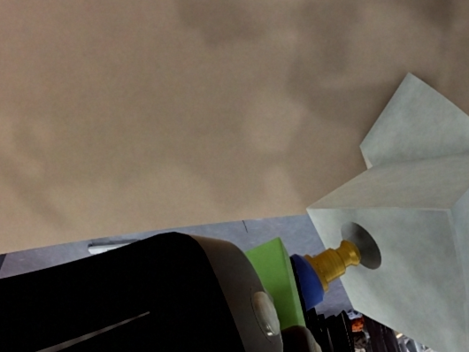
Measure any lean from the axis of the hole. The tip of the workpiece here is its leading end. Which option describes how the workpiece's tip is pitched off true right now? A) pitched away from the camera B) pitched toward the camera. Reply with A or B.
B

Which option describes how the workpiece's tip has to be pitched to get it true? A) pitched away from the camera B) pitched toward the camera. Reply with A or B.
A

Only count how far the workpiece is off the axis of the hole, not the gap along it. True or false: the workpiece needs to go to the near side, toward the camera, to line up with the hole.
False

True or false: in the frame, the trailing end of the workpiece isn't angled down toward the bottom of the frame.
True

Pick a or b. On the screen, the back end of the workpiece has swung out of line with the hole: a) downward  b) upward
b

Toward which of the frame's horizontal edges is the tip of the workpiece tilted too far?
Toward the bottom edge
